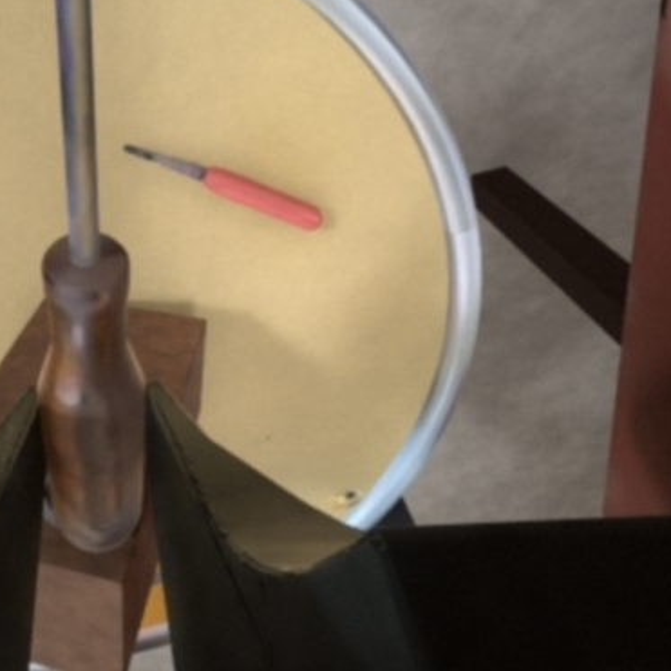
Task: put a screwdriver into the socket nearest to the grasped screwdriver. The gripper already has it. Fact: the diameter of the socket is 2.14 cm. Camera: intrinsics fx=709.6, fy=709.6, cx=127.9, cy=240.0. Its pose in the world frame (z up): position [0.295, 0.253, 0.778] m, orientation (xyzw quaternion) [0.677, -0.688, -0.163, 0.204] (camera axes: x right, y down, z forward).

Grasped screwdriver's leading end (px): (97, 517)
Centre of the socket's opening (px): (87, 489)
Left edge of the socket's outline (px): (44, 492)
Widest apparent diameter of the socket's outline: 84 px
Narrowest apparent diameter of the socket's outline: 67 px
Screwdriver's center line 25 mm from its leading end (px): (95, 460)
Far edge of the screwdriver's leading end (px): (96, 482)
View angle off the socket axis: 41°
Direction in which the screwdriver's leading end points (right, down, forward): [-0.01, 0.75, 0.66]
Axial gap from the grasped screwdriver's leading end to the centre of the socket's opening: 4.9 mm
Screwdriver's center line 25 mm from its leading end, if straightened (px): (95, 441)
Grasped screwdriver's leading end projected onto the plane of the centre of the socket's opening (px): (98, 531)

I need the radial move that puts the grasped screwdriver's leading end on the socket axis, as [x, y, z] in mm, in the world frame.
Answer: [0.0, 2.6, -12.6]

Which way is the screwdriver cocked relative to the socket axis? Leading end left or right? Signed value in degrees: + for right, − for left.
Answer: 1

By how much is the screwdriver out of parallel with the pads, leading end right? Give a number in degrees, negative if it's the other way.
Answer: 0

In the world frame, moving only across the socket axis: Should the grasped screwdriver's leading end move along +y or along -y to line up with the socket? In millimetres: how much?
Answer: 2.6 mm +y

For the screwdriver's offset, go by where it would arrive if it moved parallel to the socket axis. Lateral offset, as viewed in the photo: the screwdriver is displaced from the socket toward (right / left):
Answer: Right

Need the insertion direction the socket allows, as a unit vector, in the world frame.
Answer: [-1.00, 0.00, 0.00]

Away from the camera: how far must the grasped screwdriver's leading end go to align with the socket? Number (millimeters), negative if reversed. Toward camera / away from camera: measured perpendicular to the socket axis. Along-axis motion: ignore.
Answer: 12.6

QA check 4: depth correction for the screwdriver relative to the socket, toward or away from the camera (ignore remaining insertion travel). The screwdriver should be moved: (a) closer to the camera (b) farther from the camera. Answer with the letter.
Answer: b

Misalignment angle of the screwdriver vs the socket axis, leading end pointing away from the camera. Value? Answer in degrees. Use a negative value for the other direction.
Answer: 11

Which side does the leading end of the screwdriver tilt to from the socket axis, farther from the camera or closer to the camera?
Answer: Farther

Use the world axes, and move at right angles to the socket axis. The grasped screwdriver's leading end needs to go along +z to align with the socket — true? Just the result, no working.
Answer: No
